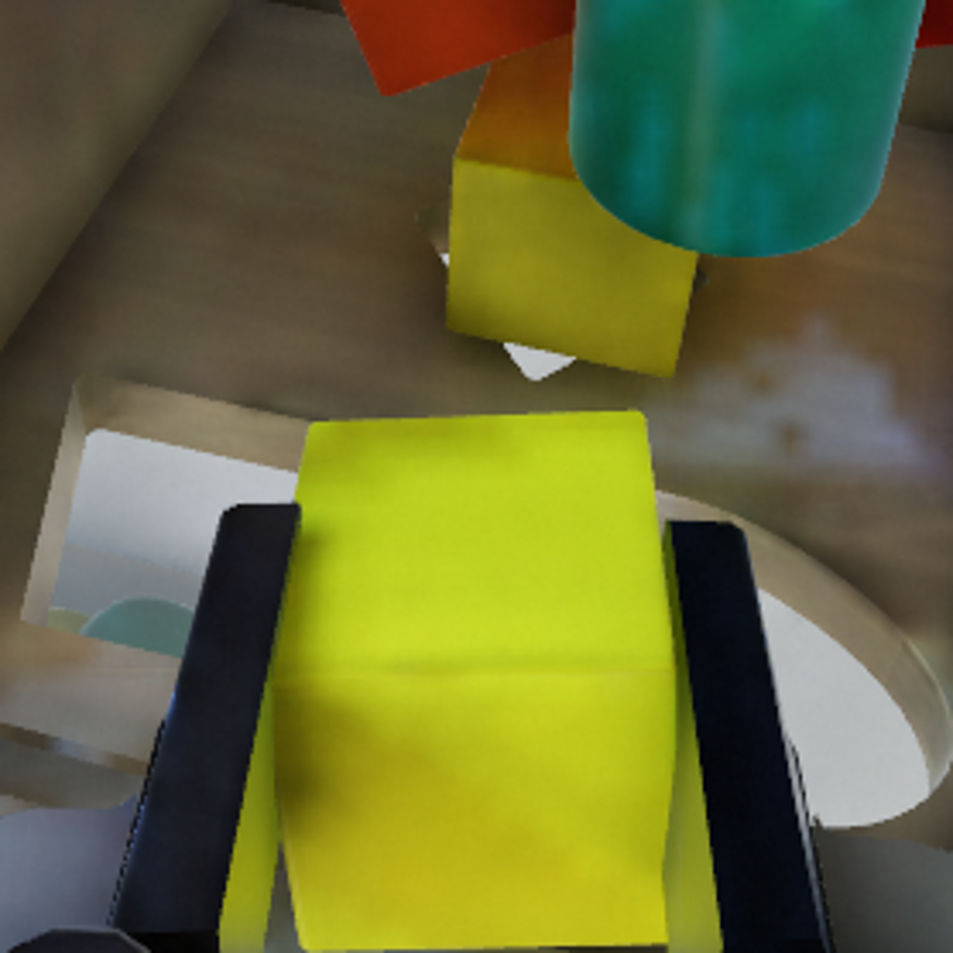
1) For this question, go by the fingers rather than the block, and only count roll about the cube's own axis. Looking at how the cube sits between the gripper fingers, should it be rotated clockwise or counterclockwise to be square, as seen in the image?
Clockwise
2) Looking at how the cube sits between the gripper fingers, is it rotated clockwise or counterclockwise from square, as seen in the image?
Counterclockwise
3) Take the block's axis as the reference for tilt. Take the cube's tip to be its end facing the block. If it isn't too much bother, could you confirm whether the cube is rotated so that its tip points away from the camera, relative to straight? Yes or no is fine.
Yes
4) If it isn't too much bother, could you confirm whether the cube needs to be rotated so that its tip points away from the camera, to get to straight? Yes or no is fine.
No
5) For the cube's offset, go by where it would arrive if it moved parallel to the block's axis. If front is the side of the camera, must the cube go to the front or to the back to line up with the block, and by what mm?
To the back, 5.2 mm.
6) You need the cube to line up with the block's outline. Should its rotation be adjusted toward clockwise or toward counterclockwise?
It should be adjusted toward clockwise.
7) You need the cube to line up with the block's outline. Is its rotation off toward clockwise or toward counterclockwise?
It's off toward counterclockwise.
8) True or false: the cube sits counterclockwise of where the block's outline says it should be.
True.
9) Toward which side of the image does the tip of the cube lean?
Left
